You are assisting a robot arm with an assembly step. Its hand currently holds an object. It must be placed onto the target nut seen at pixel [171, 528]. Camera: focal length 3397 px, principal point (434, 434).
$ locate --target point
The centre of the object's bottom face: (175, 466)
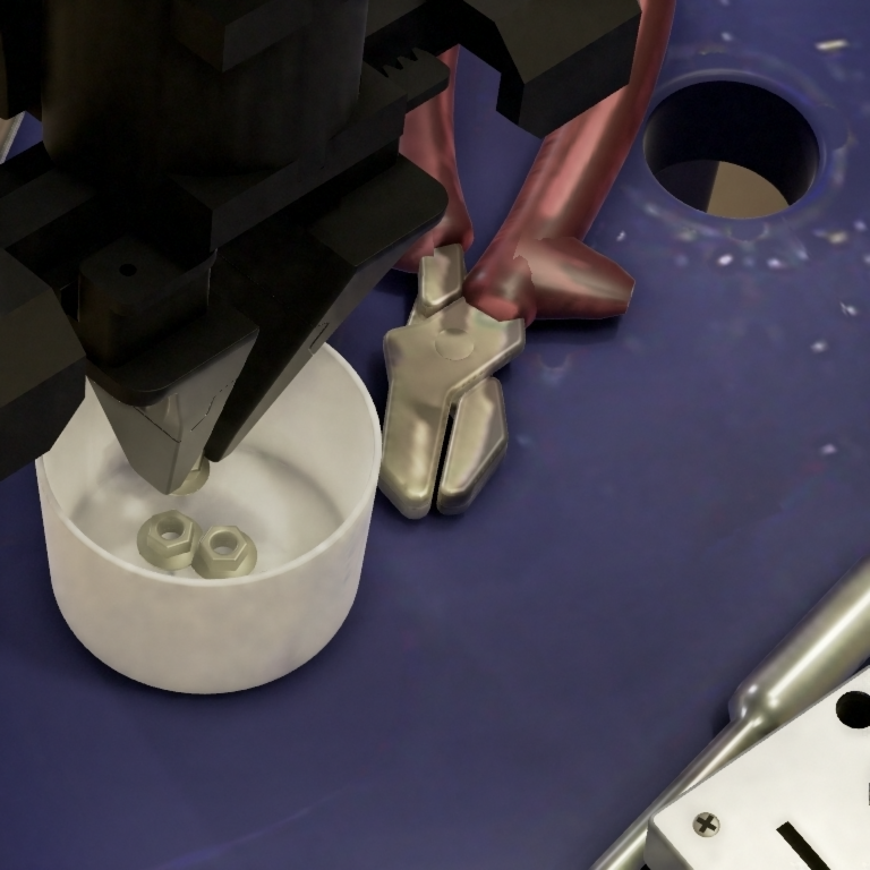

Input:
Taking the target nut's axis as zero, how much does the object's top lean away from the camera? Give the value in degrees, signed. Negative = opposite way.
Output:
-5

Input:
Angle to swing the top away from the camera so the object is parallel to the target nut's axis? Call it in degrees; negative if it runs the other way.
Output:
5

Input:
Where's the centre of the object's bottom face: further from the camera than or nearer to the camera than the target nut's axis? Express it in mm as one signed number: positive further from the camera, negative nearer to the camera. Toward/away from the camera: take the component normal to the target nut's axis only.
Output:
5.3

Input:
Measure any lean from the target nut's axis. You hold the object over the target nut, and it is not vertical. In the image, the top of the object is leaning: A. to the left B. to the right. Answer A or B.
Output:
B

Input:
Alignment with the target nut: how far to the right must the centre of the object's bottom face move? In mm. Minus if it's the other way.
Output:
-0.6

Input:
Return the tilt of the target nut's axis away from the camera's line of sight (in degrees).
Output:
33°

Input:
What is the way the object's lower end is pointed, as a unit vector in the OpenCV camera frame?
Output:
[-0.31, 0.49, 0.82]

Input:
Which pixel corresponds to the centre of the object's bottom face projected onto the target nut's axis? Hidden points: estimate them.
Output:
(171, 487)

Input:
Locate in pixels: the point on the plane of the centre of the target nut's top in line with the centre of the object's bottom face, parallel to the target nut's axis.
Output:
(174, 506)
